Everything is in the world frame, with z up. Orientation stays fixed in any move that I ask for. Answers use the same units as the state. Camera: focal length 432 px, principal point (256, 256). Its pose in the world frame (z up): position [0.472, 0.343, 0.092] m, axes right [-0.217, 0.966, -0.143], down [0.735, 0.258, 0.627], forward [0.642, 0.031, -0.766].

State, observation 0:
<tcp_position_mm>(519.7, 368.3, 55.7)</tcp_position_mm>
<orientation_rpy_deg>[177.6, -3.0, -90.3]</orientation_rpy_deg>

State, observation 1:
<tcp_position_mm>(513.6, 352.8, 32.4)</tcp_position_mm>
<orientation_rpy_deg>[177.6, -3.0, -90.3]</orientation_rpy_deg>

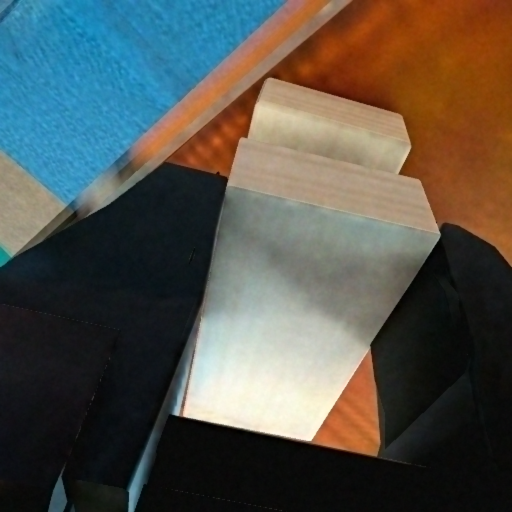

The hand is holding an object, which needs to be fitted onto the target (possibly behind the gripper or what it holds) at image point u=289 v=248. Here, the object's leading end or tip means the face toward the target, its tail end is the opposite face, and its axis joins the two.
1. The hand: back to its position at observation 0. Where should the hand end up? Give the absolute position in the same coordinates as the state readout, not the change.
(519.7, 368.3, 55.7)

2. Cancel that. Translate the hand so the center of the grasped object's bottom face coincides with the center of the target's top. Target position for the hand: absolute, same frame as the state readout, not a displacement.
(513.7, 352.9, 18.6)
